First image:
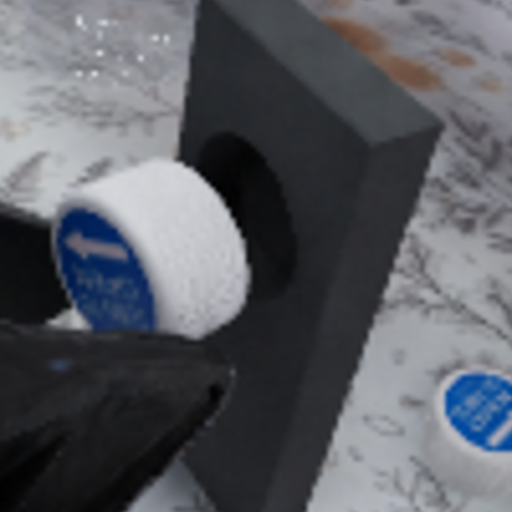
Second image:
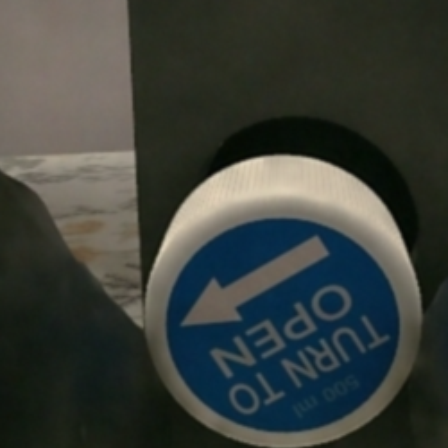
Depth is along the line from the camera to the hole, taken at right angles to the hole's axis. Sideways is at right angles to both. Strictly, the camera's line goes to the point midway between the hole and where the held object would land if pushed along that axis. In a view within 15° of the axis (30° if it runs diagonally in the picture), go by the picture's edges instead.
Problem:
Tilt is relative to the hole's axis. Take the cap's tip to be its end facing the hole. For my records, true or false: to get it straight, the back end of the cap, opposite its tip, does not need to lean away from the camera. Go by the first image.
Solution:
False
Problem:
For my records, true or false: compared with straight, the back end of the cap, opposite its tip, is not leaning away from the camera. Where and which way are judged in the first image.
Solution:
True
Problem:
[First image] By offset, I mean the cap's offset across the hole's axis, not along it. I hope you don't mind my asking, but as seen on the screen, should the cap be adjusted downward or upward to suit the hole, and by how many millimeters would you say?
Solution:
Upward, 0.9 mm
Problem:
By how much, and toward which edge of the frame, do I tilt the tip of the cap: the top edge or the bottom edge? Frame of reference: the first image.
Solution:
7° toward the bottom edge
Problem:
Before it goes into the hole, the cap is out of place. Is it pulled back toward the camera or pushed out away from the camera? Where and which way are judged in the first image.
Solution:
Pushed out
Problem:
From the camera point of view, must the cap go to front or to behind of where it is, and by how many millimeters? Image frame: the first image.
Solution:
To front, 1.6 mm
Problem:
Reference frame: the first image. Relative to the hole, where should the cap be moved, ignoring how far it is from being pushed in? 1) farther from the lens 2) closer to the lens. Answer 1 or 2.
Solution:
2
